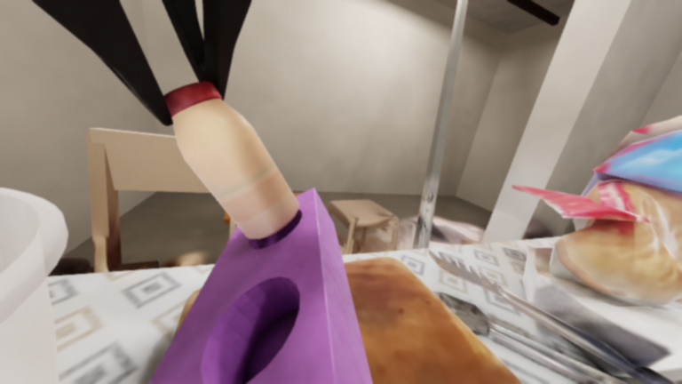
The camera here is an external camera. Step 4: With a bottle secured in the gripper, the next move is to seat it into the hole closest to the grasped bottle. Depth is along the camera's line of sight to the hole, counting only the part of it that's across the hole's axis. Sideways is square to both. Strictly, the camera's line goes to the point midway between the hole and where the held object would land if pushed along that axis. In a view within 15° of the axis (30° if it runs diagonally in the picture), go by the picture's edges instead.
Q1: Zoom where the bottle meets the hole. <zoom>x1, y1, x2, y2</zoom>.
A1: <zoom>130, 90, 410, 370</zoom>
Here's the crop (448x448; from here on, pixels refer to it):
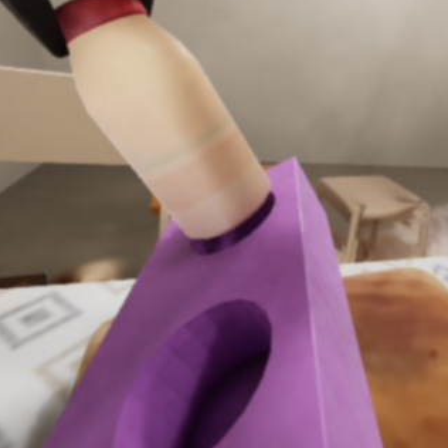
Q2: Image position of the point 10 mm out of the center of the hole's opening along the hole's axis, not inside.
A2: (219, 200)
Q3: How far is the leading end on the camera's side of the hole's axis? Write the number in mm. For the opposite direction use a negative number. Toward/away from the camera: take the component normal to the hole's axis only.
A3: -0.1
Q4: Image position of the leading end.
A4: (232, 209)
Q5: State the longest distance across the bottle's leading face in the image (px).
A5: 93
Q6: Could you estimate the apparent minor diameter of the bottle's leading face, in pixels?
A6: 33
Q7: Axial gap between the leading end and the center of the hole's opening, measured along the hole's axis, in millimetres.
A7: 3.7 mm
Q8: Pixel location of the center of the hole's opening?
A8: (233, 219)
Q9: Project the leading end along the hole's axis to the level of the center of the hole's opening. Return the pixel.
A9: (237, 216)
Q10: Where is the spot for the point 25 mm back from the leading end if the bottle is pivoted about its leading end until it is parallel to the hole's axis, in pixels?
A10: (196, 157)
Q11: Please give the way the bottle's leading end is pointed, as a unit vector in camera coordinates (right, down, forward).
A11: [0.40, 0.82, 0.40]
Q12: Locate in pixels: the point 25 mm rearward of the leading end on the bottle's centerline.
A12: (196, 157)
